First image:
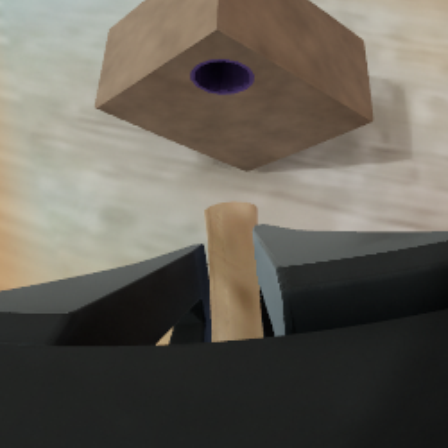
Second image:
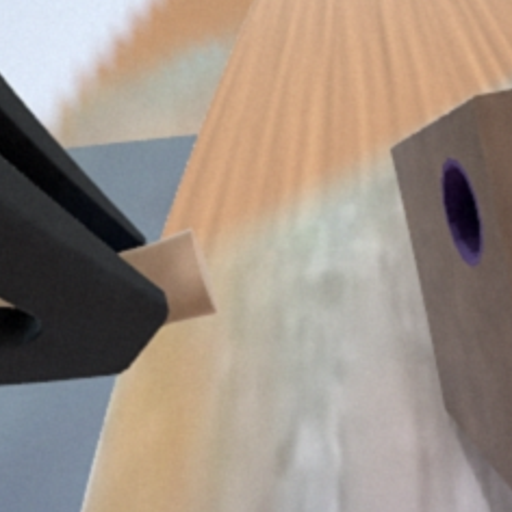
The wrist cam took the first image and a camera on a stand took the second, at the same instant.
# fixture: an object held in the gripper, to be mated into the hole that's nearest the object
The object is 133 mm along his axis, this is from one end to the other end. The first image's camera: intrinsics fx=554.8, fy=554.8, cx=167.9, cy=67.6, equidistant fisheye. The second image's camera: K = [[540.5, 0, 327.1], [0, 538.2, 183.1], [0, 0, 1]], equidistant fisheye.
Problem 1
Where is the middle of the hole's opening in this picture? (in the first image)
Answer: (222, 77)
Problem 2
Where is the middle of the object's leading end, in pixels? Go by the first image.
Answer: (230, 211)
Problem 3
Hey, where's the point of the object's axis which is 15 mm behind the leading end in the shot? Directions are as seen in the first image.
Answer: (235, 277)
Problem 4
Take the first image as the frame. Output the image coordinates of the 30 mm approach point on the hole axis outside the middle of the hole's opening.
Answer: (216, 186)
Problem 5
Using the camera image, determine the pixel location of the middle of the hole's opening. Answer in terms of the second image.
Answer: (460, 212)
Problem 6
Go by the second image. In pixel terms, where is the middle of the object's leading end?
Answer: (205, 271)
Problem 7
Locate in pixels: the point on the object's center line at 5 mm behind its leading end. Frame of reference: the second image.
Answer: (169, 281)
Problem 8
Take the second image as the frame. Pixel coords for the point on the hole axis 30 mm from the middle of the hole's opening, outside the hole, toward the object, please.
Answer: (262, 258)
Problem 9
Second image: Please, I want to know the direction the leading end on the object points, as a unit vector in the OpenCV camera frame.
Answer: [0.94, -0.29, 0.17]
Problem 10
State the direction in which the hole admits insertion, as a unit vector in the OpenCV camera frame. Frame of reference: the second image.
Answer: [0.97, -0.21, 0.08]
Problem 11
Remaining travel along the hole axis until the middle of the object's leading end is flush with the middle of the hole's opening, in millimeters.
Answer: 37.5 mm
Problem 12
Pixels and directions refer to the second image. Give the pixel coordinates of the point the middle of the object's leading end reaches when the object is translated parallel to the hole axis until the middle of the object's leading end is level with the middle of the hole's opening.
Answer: (473, 209)
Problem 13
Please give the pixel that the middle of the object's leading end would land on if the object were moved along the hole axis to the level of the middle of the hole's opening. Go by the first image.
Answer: (236, 68)
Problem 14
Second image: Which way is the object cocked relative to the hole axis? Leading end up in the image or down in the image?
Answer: up
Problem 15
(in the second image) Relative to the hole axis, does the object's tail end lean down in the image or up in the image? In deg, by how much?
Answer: 5.0 deg down
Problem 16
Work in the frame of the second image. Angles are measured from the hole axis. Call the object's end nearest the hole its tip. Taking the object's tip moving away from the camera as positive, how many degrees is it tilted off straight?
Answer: 4.4°
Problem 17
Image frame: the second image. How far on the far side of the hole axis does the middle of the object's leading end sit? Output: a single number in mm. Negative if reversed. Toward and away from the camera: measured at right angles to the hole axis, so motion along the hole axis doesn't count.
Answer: -5.8
